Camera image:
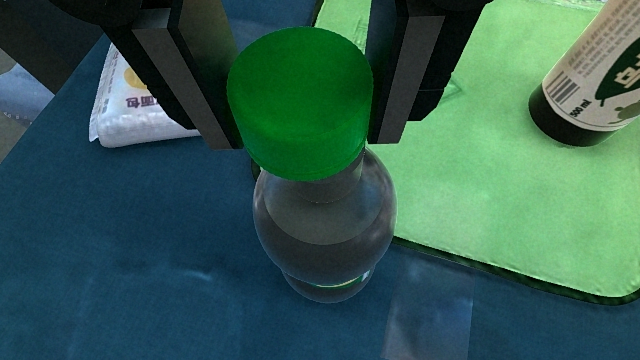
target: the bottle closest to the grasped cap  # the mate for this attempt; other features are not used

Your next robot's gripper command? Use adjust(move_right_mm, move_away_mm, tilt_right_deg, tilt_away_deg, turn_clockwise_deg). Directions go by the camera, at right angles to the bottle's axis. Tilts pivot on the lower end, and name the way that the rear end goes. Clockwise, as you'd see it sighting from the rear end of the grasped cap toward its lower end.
adjust(3.7, 3.5, 0, -1, 0)
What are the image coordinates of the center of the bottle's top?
(320, 142)
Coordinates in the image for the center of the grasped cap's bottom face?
(305, 126)
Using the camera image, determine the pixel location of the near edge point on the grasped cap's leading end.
(309, 182)
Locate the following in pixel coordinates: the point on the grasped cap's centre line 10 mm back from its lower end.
(301, 99)
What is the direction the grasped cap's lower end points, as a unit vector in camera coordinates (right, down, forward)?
[0.03, 0.43, 0.90]
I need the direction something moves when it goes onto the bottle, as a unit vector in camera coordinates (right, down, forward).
[0.03, 0.41, 0.91]
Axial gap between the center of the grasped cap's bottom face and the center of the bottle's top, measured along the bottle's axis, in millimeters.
14.6 mm
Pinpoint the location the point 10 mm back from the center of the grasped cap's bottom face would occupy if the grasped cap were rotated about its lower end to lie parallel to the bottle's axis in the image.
(301, 100)
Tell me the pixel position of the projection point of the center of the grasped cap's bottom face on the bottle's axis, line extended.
(318, 112)
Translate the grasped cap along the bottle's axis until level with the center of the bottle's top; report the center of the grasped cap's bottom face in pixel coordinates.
(308, 154)
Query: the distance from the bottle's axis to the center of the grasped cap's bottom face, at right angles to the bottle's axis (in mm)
5.1 mm
